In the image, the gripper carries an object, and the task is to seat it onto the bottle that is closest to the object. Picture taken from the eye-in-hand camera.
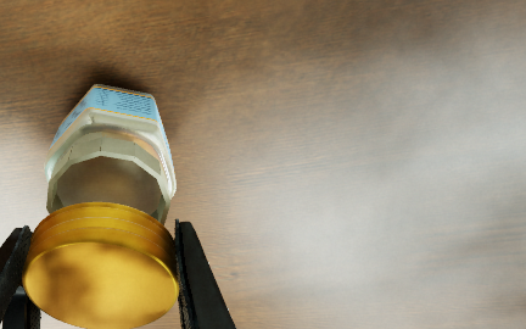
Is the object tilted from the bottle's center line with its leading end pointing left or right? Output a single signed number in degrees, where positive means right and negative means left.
0
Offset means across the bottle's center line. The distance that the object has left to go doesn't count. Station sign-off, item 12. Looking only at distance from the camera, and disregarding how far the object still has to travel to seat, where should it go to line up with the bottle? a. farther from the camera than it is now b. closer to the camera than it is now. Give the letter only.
b
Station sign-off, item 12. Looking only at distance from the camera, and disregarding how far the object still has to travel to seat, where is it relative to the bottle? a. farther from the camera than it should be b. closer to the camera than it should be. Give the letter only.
a
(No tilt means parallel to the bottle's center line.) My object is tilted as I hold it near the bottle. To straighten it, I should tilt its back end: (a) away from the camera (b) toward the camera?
b
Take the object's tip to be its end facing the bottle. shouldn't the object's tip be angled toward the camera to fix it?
no
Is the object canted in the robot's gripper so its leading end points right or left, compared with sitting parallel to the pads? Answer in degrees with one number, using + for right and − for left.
0
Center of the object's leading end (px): [103, 254]
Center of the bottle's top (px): [107, 205]
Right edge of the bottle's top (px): [169, 211]
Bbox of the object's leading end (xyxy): [30, 200, 177, 296]
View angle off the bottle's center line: 38 deg
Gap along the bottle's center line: 7 mm
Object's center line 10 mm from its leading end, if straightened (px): [100, 283]
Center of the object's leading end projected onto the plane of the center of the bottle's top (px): [105, 236]
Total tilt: 7 deg
